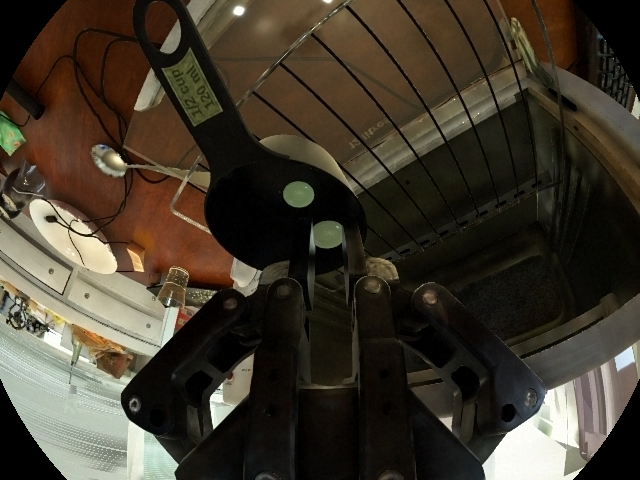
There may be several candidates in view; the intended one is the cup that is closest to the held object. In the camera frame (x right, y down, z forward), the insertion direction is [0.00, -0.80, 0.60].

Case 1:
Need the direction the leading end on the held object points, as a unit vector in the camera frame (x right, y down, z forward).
[0.00, -0.79, 0.62]
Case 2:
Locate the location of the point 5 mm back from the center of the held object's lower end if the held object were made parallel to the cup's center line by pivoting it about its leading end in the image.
(327, 237)
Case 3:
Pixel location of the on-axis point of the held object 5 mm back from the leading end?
(327, 237)
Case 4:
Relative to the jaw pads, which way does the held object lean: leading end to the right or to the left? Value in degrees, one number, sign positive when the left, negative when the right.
0
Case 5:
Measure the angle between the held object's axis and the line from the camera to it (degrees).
50°
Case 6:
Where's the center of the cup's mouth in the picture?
(286, 234)
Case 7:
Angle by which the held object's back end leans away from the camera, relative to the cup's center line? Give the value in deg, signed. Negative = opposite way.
-1
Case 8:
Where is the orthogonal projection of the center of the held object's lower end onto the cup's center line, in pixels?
(286, 236)
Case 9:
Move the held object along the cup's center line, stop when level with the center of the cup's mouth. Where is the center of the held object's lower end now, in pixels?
(327, 226)
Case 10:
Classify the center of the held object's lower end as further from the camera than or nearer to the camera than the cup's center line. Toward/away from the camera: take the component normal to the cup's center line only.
nearer
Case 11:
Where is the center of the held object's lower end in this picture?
(327, 229)
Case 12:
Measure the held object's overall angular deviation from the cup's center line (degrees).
1°
